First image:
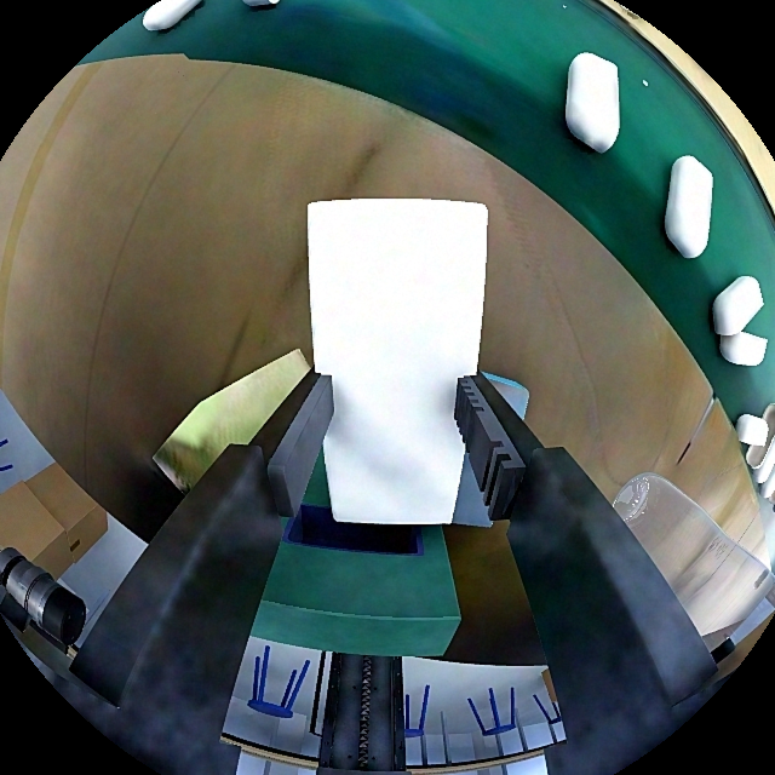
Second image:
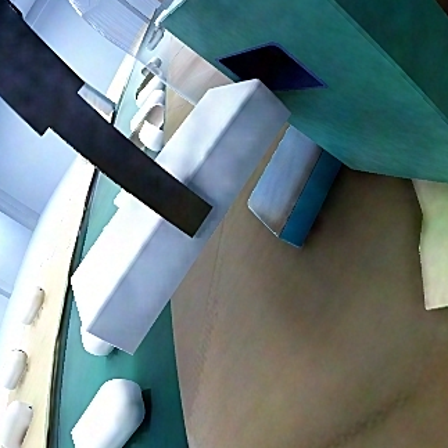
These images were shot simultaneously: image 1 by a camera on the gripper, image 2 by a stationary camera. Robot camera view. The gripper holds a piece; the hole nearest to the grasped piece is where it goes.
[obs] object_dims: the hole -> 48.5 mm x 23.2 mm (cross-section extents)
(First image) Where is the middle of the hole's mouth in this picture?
(354, 529)

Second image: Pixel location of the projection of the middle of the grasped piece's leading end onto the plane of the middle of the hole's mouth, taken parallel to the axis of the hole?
(257, 81)

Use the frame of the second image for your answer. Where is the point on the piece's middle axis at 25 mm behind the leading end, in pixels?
(212, 145)

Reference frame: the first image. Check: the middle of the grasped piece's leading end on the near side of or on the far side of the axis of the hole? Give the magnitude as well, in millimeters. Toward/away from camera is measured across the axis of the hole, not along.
5 mm to the far side

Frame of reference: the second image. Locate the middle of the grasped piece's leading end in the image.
(247, 97)

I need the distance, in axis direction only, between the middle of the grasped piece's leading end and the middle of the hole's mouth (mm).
8

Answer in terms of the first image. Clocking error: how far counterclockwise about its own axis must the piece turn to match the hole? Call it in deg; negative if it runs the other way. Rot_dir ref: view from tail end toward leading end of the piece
1

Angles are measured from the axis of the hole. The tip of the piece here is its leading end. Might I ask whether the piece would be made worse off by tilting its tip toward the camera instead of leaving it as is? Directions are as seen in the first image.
No

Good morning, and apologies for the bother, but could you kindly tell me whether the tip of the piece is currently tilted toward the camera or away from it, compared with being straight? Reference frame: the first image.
Away

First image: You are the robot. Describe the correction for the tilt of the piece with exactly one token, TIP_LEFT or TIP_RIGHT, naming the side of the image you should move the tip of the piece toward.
TIP_LEFT

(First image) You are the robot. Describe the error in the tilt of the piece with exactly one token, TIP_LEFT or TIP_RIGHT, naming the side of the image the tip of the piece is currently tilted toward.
TIP_RIGHT

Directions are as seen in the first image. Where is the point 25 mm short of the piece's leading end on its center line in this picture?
(393, 457)

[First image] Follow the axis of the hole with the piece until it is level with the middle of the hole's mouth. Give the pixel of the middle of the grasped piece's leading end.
(390, 523)

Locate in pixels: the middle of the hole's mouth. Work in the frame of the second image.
(264, 71)

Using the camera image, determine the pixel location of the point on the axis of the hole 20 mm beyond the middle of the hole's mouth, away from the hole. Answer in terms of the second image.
(238, 115)

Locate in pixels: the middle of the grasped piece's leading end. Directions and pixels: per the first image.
(392, 508)

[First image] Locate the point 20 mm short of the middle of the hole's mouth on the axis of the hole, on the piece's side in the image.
(355, 488)
